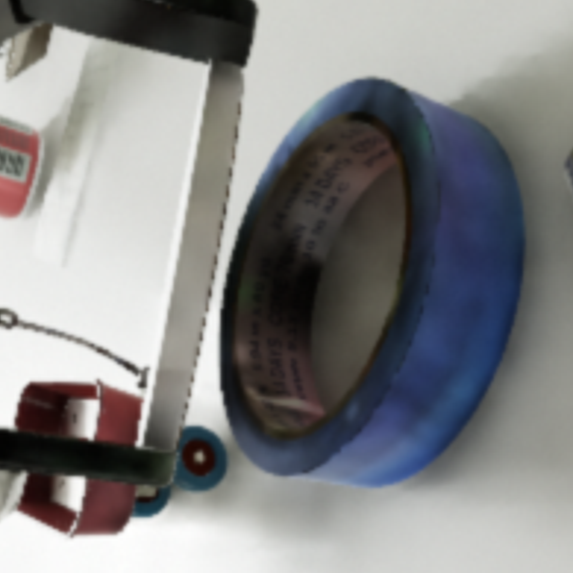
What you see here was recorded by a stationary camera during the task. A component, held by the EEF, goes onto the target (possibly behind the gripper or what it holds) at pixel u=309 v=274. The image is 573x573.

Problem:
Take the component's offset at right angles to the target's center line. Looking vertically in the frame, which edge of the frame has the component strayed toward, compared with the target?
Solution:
The bottom edge
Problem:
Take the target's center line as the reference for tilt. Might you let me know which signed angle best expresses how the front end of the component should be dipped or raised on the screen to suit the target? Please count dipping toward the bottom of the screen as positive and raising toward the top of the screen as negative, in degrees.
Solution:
+5°
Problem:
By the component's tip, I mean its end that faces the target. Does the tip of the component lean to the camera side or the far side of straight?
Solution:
It leans to the camera side, by 20°.
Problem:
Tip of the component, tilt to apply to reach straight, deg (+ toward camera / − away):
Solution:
-20°
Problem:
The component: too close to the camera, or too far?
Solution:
Too far
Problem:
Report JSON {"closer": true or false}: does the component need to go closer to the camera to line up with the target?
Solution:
{"closer": true}
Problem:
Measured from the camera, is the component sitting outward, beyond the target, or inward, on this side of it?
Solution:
Outward
